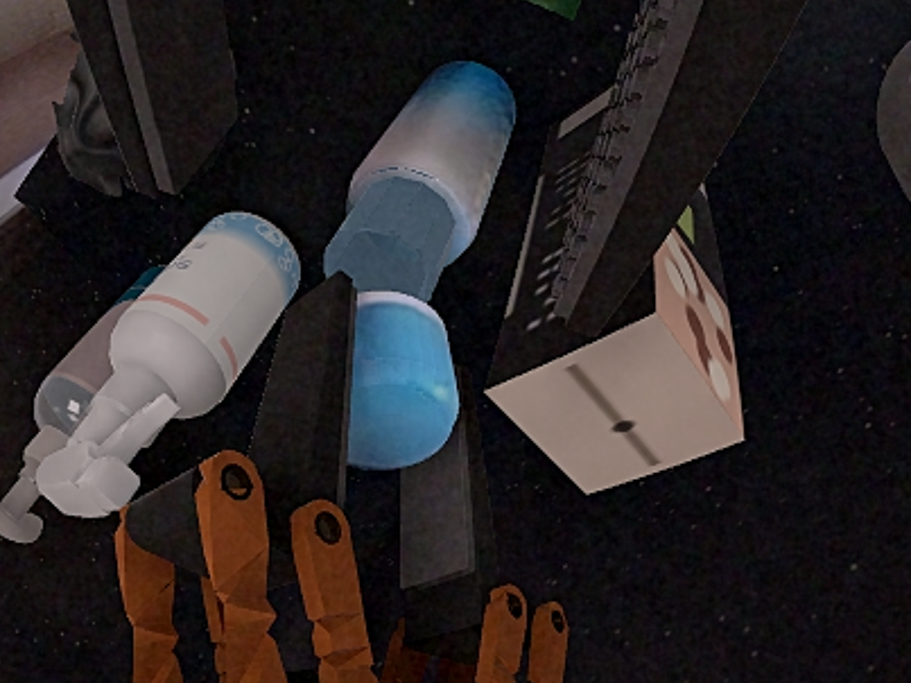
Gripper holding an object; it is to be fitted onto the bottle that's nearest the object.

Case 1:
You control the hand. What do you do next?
Swing the object's tail end 20 deg left and 9 deg away from the camera, pivoting on its leading end. Shift the object 9.2 mm left and 9.3 mm towards the camera. Then guide it straight on.
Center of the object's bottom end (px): (377, 346)
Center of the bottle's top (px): (376, 275)
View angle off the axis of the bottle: 42 deg
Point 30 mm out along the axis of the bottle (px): (337, 346)
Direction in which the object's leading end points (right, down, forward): [-0.02, -0.55, 0.83]
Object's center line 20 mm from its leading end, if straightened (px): (351, 398)
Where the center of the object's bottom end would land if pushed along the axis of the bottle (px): (394, 311)
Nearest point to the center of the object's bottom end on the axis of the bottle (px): (357, 309)
